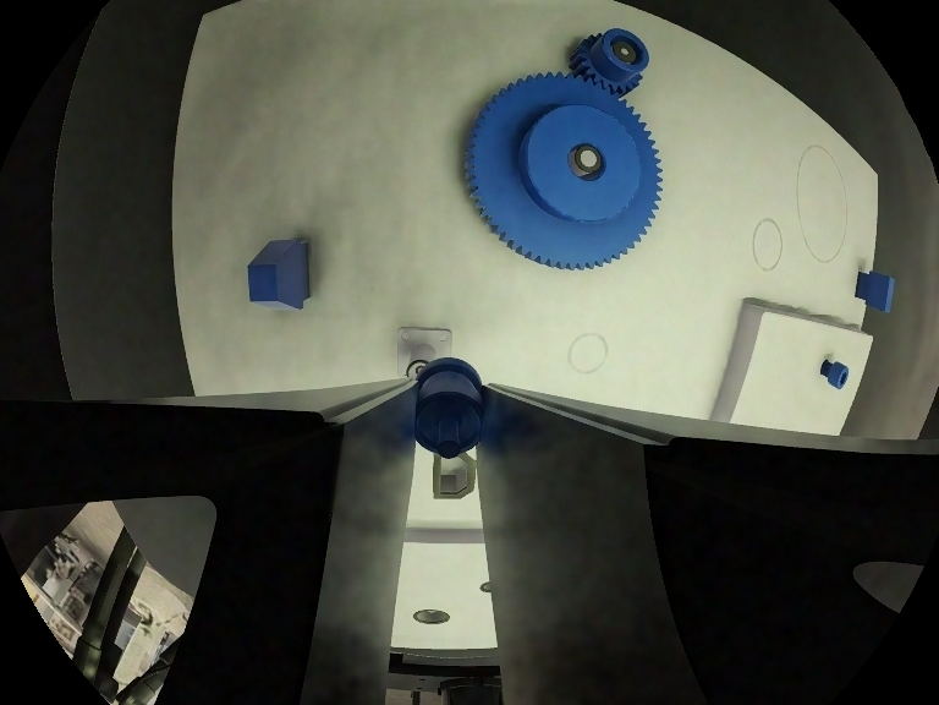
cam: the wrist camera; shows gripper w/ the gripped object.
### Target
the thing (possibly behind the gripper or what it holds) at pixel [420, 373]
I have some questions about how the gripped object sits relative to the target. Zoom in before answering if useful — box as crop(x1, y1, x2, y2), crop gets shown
crop(330, 220, 540, 430)
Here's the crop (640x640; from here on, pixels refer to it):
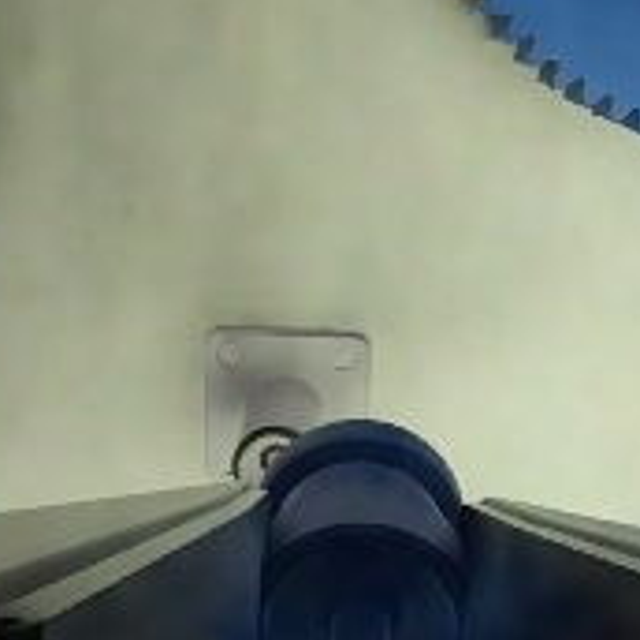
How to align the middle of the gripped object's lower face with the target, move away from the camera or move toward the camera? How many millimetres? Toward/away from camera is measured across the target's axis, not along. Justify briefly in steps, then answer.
Leading end at (358, 513), target at (275, 469)
Gap along the axis ≈ 24.2 mm
Pushed straight on, it lands at (358, 396)
Its miss has a component of 81.1 px toward the camera
Scale that way ≈ 10.0 px/mm
Offset = 81.1 / 10.0 = 8.1 mm
Final answer: away, 8.1 mm
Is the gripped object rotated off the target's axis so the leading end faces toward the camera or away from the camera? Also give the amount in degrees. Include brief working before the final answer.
If it were straight, the gripped object would be seen about 26° from end-on
It's seen about 26° from end-on
Its rear end leans 26 - 26 = 0°
Final answer: 0°
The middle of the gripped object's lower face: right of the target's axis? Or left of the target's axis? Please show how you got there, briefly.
Leading end at (358, 513), target at (275, 469)
Gap along the axis ≈ 24.2 mm
Pushed straight on, it lands at (358, 396)
Its miss has a component of 75.8 px right
Scale that way ≈ 10.71 px/mm
Offset = 75.8 / 10.71 = 7.1 mm
Final answer: right
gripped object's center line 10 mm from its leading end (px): (360, 584)
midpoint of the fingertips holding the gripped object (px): (350, 548)
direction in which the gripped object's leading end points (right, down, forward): [-0.06, -0.35, 0.94]
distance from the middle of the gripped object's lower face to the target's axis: 10.8 mm
